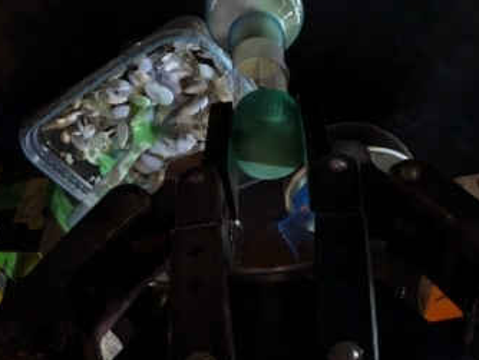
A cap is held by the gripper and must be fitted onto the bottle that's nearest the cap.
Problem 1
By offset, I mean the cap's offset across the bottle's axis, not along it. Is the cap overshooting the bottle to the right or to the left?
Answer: right

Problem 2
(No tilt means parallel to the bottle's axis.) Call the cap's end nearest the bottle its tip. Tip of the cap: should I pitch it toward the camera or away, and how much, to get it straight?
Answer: Toward, 11°
